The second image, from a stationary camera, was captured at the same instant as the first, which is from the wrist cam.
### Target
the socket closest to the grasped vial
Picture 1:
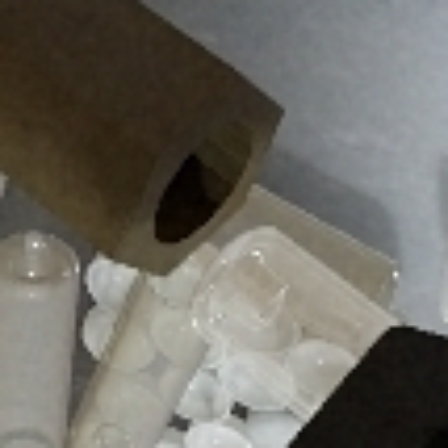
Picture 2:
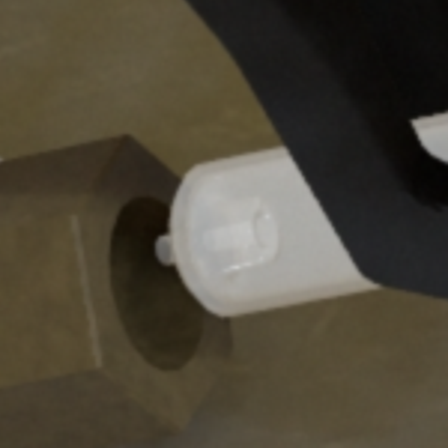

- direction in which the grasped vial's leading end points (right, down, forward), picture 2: [-0.87, 0.19, 0.45]
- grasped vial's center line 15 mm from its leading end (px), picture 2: (301, 223)
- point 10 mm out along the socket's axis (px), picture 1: (270, 234)

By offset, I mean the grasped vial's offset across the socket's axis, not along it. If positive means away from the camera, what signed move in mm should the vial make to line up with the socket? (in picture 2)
+6.1 mm

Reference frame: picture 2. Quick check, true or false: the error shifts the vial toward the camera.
True
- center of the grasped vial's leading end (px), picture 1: (196, 250)

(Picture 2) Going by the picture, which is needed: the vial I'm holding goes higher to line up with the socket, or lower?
lower

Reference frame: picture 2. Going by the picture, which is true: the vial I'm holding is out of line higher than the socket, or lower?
higher
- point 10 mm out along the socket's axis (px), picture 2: (247, 265)
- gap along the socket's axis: 0.49 cm
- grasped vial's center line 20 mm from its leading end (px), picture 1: (334, 358)
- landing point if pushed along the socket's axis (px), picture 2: (118, 259)
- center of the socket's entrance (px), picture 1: (204, 184)
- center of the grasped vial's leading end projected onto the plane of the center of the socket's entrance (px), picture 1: (164, 225)
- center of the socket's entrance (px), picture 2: (157, 283)
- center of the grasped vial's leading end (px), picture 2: (163, 250)

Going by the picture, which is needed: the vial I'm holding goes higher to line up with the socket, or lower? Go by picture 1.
higher

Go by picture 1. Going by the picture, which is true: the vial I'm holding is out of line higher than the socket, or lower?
lower
